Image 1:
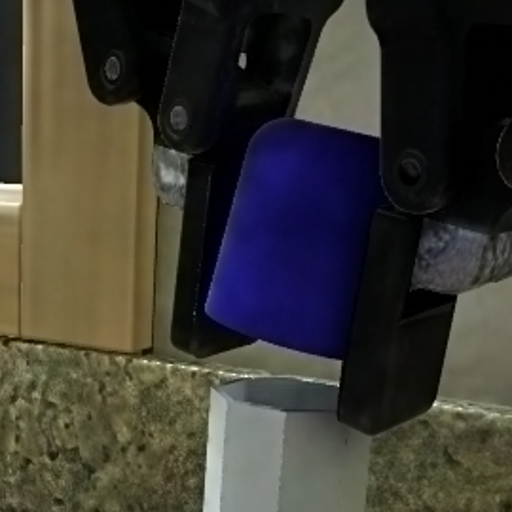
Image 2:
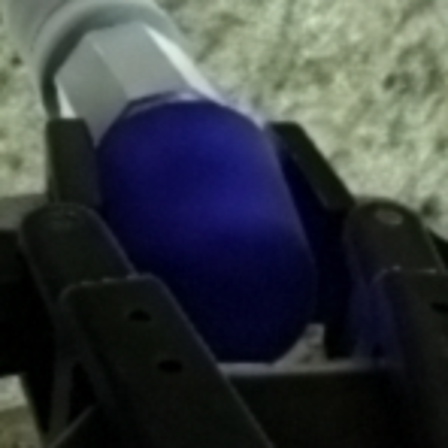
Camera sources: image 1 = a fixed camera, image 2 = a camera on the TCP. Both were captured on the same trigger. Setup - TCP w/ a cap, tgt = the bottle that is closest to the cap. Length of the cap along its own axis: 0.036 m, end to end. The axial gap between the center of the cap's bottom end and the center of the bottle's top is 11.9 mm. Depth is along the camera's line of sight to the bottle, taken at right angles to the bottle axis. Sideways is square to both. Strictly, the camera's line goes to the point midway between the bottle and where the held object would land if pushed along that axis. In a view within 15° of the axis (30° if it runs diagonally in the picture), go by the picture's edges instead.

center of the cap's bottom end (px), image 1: (300, 331)
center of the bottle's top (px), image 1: (292, 392)
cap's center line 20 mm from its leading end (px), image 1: (330, 224)
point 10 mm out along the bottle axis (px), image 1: (296, 340)
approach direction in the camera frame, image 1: [-0.02, 0.97, 0.26]
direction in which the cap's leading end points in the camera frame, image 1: [-0.21, 0.93, 0.31]
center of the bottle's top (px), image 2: (166, 157)
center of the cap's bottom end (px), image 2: (179, 186)
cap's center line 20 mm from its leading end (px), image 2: (197, 261)
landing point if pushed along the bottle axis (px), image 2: (159, 153)
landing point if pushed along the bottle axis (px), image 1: (295, 395)
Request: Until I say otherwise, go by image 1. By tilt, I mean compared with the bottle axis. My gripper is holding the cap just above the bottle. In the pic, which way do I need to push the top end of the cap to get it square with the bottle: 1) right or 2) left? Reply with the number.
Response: 2
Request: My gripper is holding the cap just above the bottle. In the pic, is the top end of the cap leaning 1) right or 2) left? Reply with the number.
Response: 1
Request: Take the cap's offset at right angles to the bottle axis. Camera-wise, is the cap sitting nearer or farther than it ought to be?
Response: nearer
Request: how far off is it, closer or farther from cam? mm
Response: closer, 1.9 mm
